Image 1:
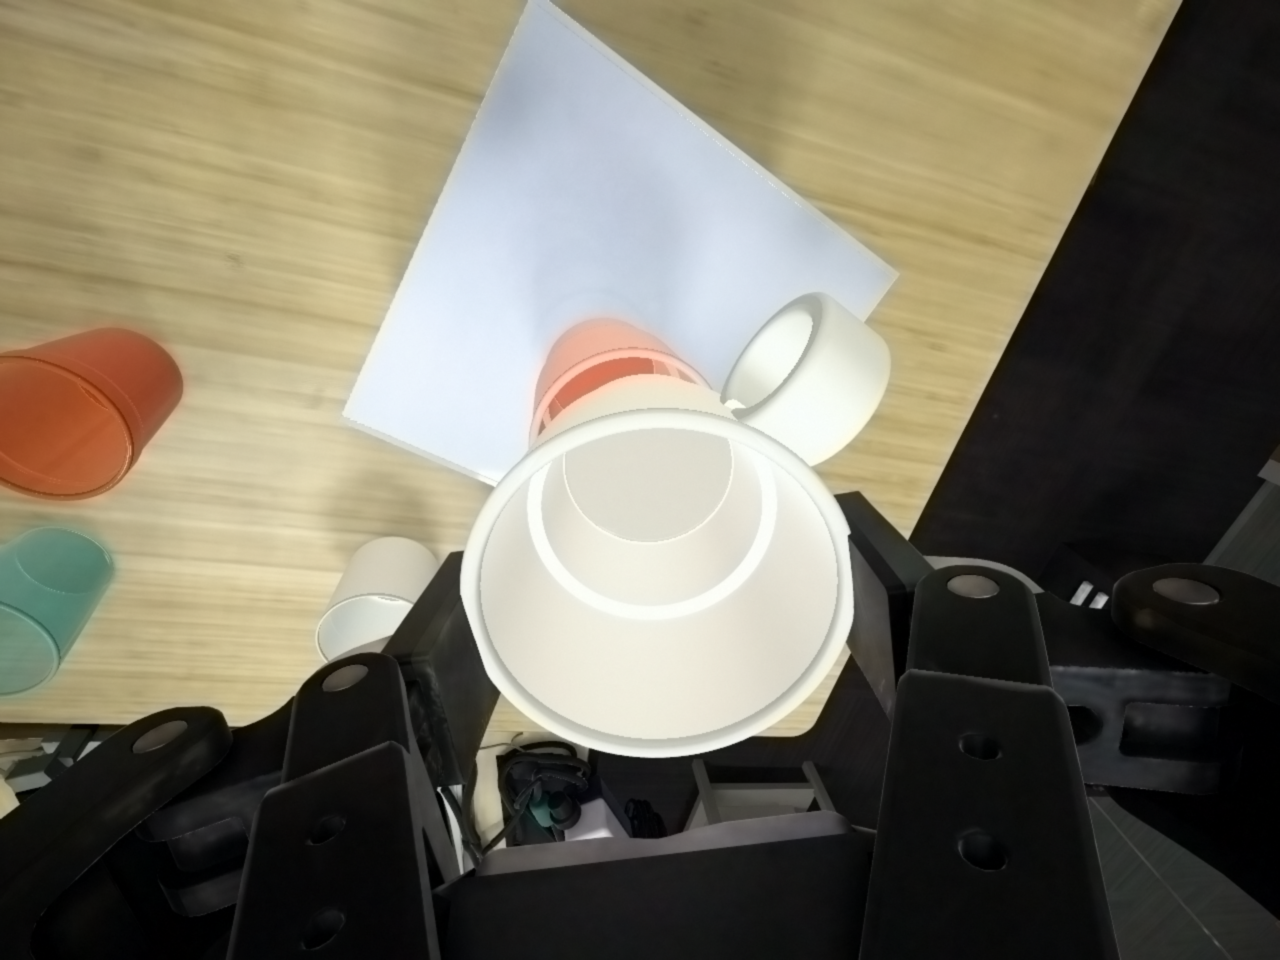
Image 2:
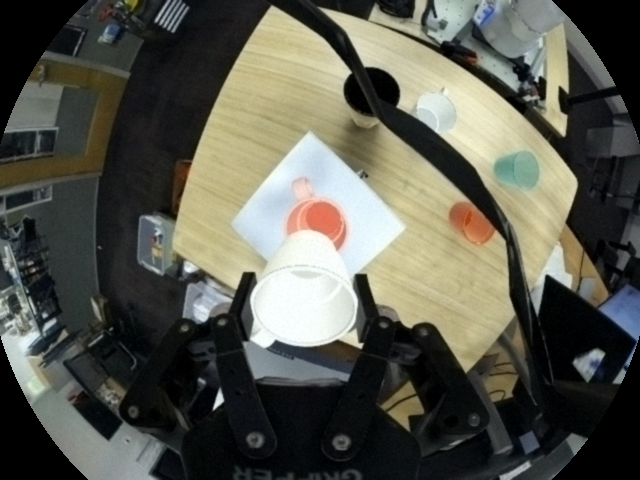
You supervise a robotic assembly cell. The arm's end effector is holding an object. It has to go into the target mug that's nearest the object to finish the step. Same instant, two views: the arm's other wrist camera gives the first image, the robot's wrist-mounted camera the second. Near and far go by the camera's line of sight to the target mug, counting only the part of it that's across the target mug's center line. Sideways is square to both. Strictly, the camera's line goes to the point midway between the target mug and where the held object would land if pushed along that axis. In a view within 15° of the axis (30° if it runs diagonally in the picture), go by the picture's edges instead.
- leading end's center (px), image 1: (648, 464)
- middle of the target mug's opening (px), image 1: (629, 445)
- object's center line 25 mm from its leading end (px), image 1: (651, 502)
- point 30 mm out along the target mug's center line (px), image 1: (647, 493)
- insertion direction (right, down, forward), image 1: [-0.18, -0.48, 0.86]
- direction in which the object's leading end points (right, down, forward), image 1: [-0.02, -0.36, 0.93]
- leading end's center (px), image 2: (307, 256)
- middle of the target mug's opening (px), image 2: (315, 230)
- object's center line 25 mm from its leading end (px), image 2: (306, 273)
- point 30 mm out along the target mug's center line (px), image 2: (310, 238)
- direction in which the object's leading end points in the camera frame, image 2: [-0.01, -0.43, 0.90]
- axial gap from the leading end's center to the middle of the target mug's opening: 37.1 mm
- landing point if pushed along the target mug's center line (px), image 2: (314, 243)
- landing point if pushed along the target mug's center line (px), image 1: (625, 408)

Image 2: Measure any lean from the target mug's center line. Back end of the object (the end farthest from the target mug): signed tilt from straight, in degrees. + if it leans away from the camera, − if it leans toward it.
5°

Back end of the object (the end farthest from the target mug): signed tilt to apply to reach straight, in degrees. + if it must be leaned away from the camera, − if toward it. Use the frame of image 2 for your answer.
-5°

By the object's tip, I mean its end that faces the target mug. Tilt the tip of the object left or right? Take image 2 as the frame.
Right

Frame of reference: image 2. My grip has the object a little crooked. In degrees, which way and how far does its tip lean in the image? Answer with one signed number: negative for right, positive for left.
11°

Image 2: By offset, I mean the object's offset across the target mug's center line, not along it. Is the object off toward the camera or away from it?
away

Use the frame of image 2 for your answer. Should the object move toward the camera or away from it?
toward

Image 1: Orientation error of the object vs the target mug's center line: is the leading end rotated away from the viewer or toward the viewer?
away

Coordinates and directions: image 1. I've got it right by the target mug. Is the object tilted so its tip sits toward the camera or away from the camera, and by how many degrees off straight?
Tip away from the camera, 11°
